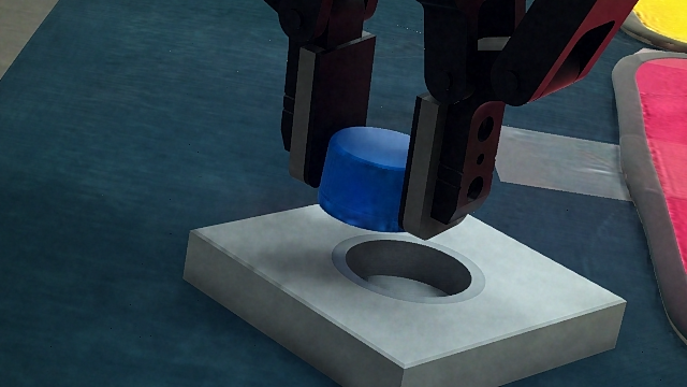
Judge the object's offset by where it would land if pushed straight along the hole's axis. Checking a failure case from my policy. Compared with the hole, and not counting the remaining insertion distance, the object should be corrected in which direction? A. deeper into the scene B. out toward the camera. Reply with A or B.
B
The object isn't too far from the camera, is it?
Yes, it is.
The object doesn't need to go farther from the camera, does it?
No, it doesn't.
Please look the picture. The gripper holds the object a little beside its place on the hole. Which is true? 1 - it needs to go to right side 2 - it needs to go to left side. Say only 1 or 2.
1
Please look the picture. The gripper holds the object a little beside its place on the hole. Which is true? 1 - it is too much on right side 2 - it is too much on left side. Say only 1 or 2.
2
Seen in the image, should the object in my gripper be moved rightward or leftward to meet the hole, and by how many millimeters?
Rightward, 11.4 mm
